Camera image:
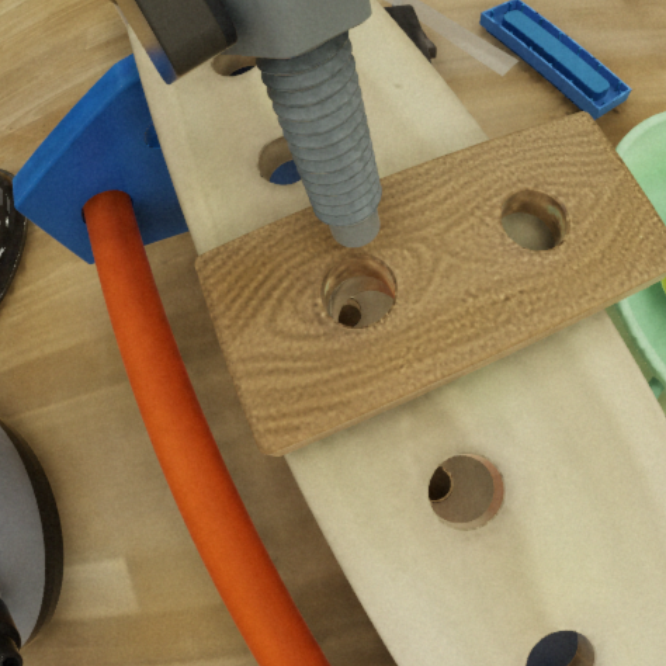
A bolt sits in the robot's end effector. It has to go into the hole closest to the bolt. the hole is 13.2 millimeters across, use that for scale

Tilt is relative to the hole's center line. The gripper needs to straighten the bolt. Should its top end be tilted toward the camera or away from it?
toward

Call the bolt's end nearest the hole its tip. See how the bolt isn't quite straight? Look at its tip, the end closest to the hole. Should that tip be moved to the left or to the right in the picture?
Left

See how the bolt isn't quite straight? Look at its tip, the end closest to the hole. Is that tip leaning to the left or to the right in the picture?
Right

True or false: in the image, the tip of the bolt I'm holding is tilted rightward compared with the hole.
True

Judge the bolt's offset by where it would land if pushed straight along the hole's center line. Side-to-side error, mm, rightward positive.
2 mm

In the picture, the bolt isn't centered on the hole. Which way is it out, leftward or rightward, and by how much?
Rightward, 2 mm

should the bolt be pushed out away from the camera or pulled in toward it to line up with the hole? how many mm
pulled in toward the camera, 9 mm

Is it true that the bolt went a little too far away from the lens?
Yes

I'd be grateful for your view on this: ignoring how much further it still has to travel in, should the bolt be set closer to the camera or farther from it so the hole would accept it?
closer
